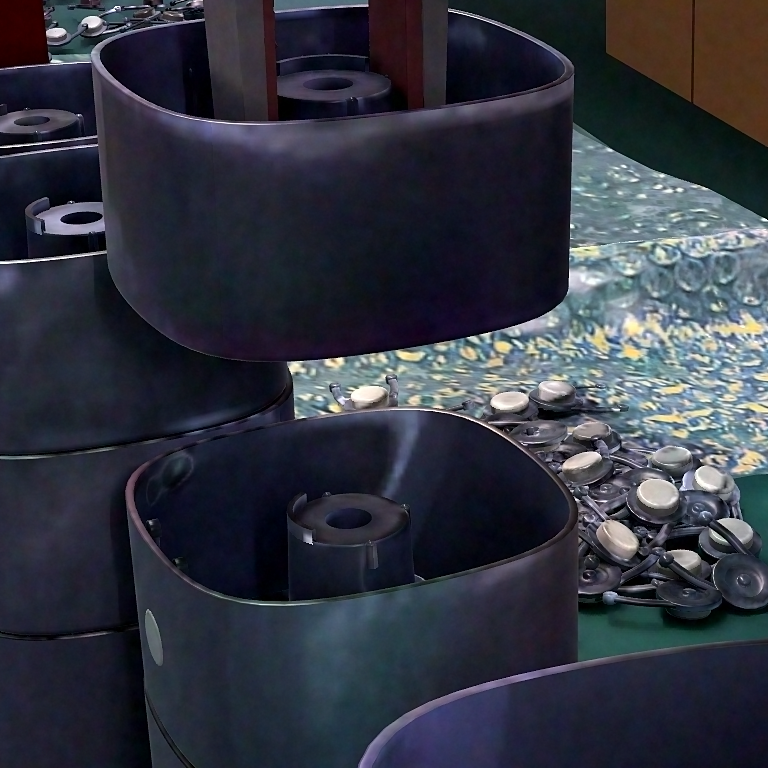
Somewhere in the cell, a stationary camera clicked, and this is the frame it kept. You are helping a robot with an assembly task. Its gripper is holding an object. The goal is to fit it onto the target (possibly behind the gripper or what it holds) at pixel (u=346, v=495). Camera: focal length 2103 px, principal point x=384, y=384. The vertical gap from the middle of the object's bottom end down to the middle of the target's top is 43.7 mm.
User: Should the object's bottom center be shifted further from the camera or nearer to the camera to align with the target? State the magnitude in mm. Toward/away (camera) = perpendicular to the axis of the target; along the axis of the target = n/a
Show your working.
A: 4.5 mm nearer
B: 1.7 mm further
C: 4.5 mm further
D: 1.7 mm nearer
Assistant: Bottom at x=333, y=278, target at x=346, y=495
Gap along the axis ≈ 43.7 mm
Pushed straight on, it lands at x=344, y=485
Its miss has a component of 9.8 px further from the camera
Scale that way ≈ 2.17 px/mm
Offset = 9.8 / 2.17 = 4.5 mm
So: A
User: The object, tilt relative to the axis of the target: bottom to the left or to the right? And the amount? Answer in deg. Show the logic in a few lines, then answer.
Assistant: Bottom at x=333, y=278
30 mm back along its center line: x=329, y=124
If it were straight, that would be at x=325, y=124
The difference has a component of 3.7 px to the right
At about 5.42 px/mm, that's 3.7 / 5.42 = 0.7 mm
Its top leans asin(0.7 / 30) = 1° that way, so its bottom points to the left
So: 1° left
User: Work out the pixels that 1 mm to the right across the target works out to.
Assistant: 5.1
